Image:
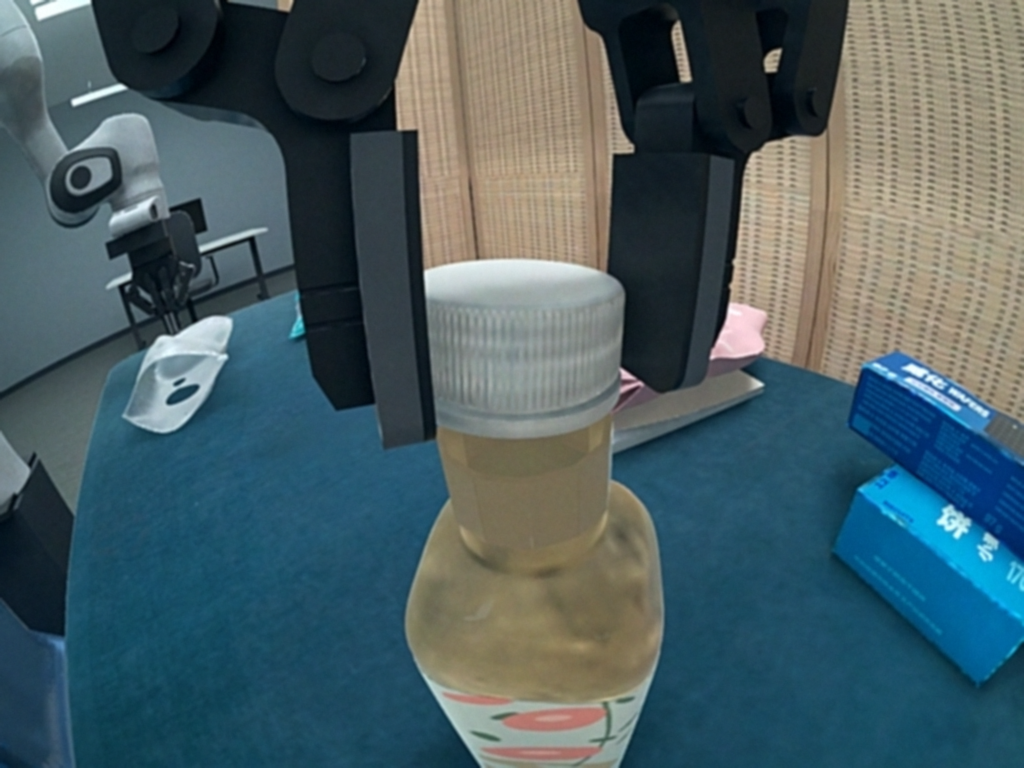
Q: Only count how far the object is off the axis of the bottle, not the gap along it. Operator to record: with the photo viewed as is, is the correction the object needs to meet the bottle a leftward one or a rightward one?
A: Rightward
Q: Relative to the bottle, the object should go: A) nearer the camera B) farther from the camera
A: A
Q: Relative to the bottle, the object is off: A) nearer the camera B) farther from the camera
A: B
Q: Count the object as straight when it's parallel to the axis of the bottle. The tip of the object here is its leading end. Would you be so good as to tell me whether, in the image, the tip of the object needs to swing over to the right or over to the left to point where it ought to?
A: It needs to swing 6° over to the right.
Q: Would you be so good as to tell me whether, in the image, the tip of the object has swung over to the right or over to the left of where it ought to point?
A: It has swung 6° over to the left.
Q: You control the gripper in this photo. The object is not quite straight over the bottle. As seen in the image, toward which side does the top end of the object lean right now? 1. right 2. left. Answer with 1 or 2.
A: 1
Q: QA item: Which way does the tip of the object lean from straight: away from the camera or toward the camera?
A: The tip leans 2° toward the camera.
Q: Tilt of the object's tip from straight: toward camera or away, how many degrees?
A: Toward, 2°
